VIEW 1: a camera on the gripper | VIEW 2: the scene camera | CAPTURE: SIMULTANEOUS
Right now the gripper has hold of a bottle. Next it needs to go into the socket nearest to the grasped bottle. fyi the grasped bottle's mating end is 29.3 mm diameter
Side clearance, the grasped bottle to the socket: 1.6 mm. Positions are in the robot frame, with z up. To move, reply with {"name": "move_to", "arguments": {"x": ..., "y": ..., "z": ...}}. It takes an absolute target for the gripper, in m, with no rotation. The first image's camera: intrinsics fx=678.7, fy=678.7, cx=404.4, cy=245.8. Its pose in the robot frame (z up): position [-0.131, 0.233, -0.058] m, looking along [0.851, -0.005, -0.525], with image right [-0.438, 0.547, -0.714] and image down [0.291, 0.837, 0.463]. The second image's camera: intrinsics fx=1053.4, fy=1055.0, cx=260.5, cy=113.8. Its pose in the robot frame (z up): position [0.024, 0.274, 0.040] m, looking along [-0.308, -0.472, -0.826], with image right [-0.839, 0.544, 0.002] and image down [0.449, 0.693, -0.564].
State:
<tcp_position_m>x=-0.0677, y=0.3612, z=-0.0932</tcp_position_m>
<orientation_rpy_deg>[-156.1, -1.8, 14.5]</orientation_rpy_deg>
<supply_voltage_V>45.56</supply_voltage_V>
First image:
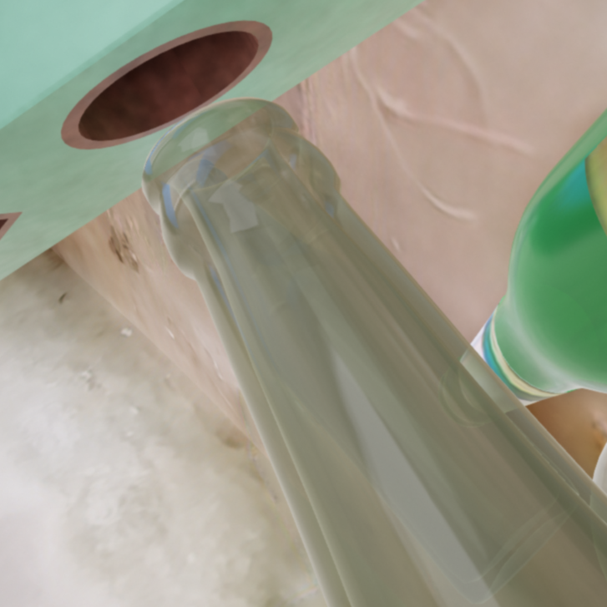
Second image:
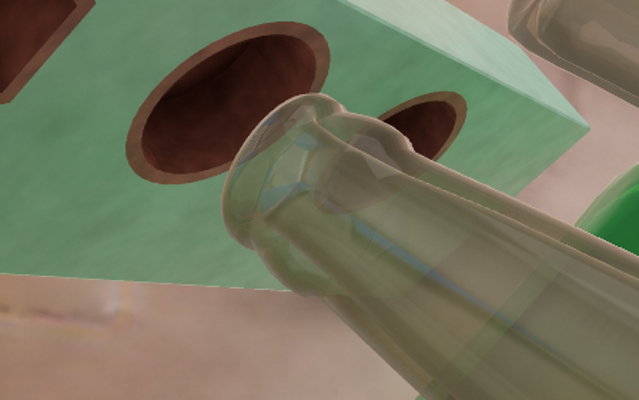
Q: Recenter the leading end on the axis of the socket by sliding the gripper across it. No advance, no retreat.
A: {"name": "move_to", "arguments": {"x": -0.0668, "y": 0.3611, "z": -0.0928}}
